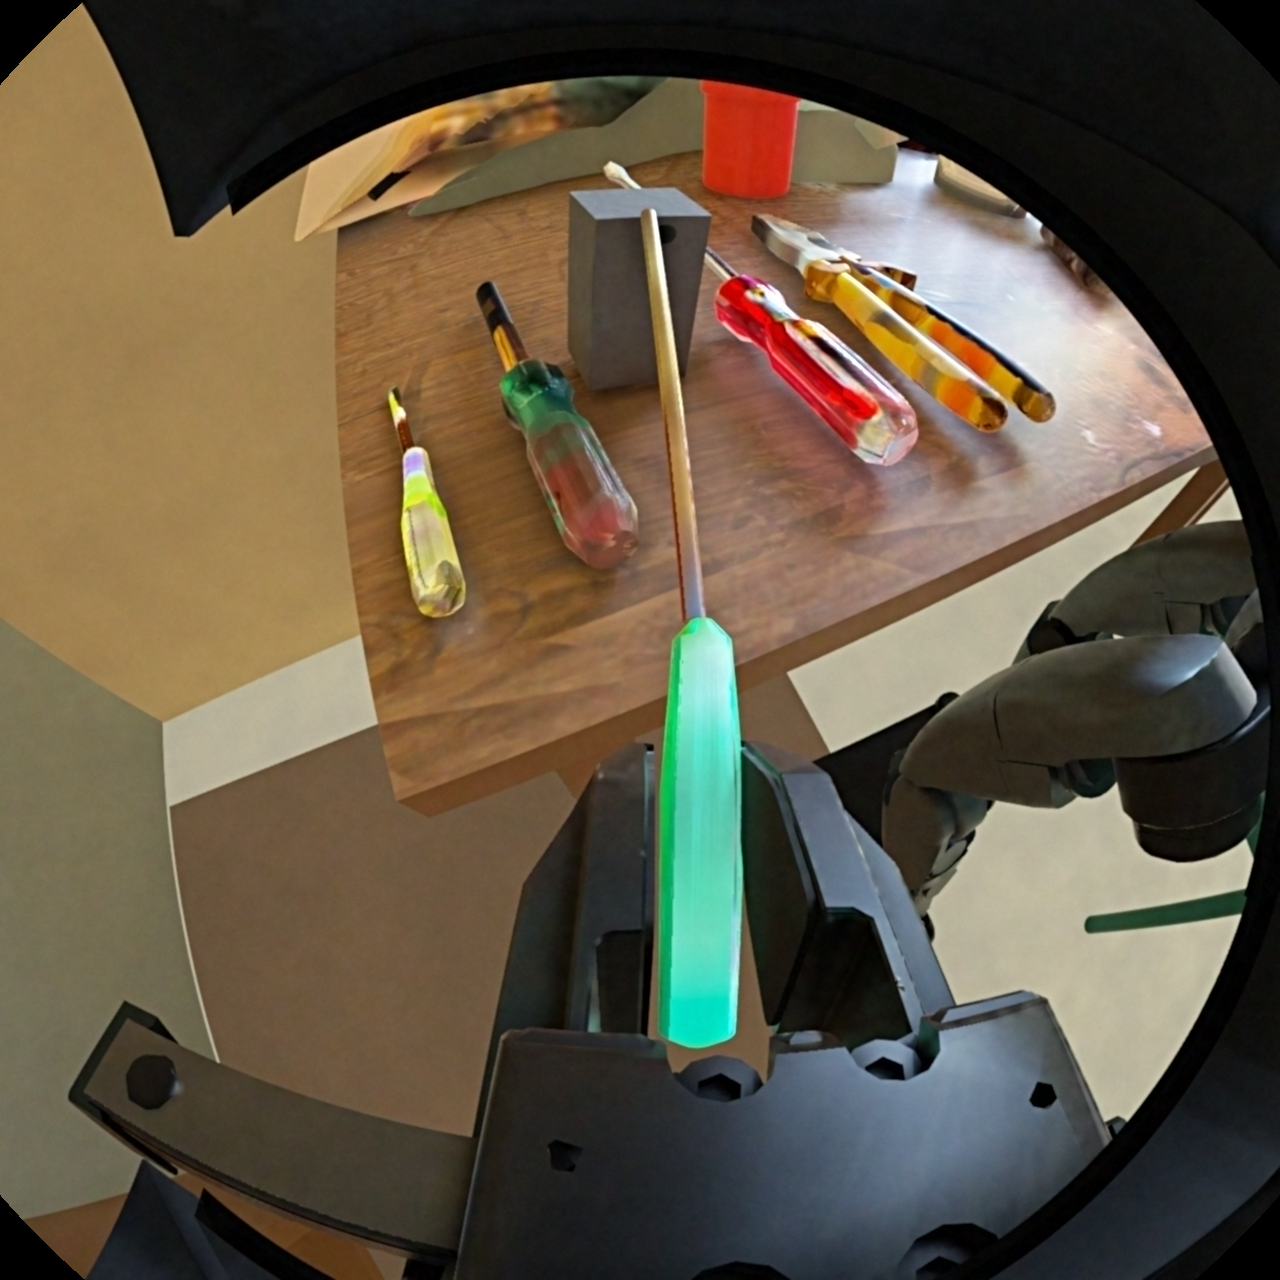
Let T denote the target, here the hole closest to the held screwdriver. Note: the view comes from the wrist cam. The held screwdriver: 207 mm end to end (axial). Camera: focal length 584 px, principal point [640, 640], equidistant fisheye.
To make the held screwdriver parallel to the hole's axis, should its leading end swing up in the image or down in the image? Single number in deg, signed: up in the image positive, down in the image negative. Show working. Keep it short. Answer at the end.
Leading end at [648, 213]
50 mm back along its center line: [651, 319]
If it were straight, that would be at [721, 281]
The difference has a component of 37.0 px down in the image
At about 3.42 px/mm, that's 37.0 / 3.42 = 10.8 mm
Its back end leans asin(10.8 / 50) = 12° that way, so its leading end points up in the image
Answer: -12
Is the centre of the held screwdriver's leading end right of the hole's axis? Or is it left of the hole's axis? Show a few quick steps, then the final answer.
Leading end at [648, 213], hole at [664, 234]
Gap along the axis ≈ 3.1 mm
Pushed straight in, it lands at [644, 210]
Its miss has a component of 21.0 px left
Scale that way ≈ 3.05 px/mm
Offset = 21.0 / 3.05 = 6.9 mm
Answer: left
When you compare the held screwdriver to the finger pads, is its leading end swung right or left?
left
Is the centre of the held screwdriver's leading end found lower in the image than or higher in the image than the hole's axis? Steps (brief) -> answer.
Leading end at [648, 213], hole at [664, 234]
Gap along the axis ≈ 3.1 mm
Pushed straight in, it lands at [644, 210]
Its miss has a component of 26.2 px up in the image
Scale that way ≈ 2.78 px/mm
Offset = 26.2 / 2.78 = 9.4 mm
Answer: higher
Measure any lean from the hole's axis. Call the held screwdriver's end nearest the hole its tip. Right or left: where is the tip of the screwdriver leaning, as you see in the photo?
right
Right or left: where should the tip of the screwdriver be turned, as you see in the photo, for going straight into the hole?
left
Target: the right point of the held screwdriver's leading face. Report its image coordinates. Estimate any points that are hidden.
[655, 214]
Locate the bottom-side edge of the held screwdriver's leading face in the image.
[647, 219]
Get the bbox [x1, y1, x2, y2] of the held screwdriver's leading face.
[640, 207, 655, 219]
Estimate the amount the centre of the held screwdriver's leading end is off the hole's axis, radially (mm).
11.7 mm
